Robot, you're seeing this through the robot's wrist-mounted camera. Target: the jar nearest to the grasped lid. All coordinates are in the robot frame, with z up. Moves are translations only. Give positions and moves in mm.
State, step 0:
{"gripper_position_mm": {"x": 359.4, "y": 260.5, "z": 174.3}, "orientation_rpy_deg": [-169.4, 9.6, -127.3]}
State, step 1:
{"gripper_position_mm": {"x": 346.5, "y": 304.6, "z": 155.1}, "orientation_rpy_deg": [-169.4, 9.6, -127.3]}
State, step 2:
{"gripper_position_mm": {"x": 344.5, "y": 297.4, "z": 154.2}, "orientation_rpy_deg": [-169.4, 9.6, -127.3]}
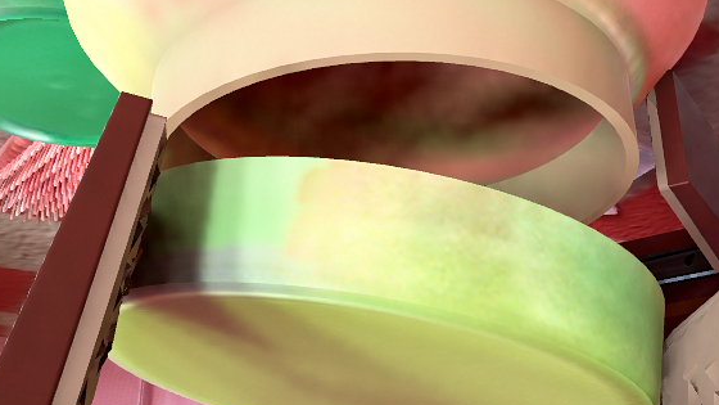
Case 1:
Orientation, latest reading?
[-169.4, 9.6, -127.3]
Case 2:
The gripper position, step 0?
{"x": 359.4, "y": 260.5, "z": 174.3}
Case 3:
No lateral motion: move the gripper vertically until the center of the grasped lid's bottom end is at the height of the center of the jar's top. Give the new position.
{"x": 344.5, "y": 297.4, "z": 137.2}
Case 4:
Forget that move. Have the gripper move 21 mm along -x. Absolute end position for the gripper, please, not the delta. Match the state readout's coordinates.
{"x": 323.5, "y": 297.4, "z": 154.2}
